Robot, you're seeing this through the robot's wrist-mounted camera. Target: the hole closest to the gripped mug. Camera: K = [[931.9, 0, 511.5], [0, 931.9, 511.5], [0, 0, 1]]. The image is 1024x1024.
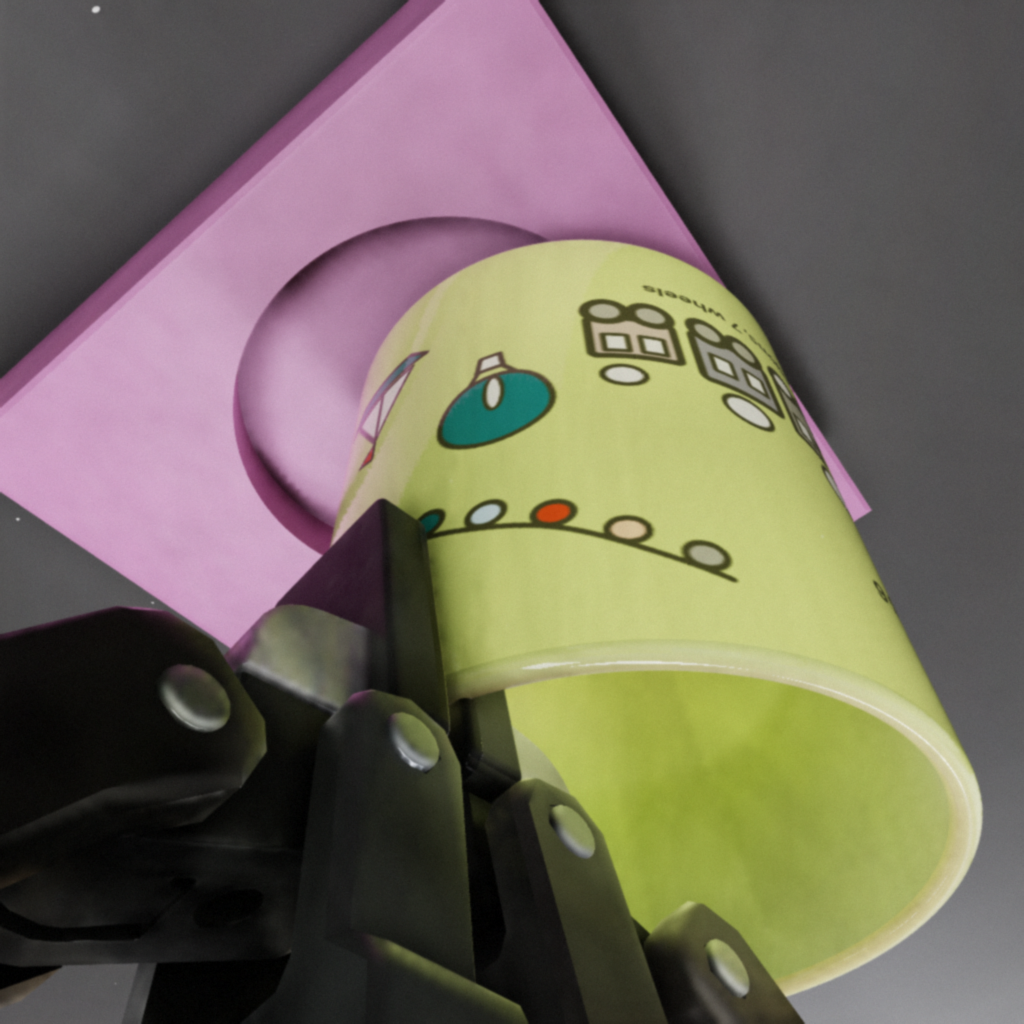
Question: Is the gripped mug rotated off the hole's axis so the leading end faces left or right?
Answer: right

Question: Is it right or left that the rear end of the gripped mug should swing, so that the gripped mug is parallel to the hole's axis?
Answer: right

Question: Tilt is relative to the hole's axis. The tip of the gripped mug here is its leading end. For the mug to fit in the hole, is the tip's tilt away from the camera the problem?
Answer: No

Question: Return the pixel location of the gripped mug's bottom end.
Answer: [569, 434]

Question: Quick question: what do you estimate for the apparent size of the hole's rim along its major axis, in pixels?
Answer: 414 px

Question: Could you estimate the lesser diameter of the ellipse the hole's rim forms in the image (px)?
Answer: 363 px

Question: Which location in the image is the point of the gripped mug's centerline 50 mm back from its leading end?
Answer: [590, 614]

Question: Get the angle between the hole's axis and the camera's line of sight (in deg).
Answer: 29.8°

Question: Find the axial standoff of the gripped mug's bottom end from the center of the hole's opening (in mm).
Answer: 10.3 mm

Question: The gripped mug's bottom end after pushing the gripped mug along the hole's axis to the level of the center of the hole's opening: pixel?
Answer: [559, 409]
